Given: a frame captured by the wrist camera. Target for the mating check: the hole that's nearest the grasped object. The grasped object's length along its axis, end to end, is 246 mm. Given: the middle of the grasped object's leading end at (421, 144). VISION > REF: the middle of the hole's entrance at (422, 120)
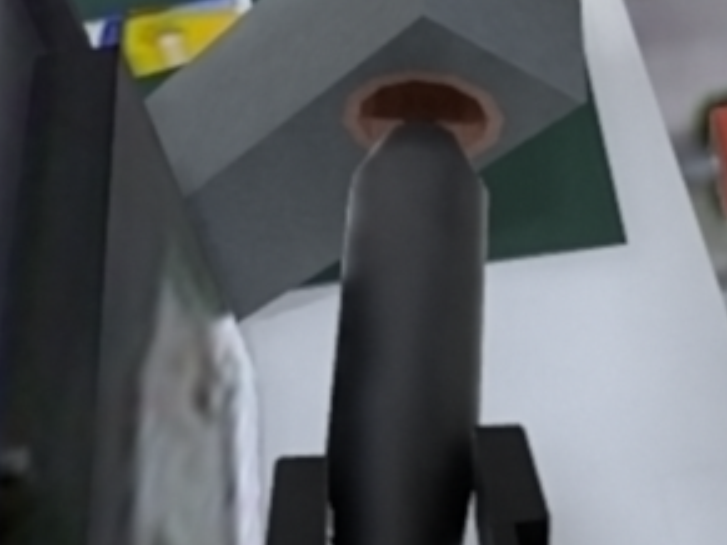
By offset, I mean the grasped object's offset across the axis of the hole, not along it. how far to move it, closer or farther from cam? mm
farther, 5.4 mm
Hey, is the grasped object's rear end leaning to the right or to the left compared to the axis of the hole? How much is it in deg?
Left, 0.1°
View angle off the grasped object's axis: 55.8°
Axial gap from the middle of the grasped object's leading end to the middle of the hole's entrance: 8.8 mm
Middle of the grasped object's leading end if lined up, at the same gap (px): (420, 161)
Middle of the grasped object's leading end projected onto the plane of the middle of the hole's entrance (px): (423, 103)
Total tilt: 0.3°
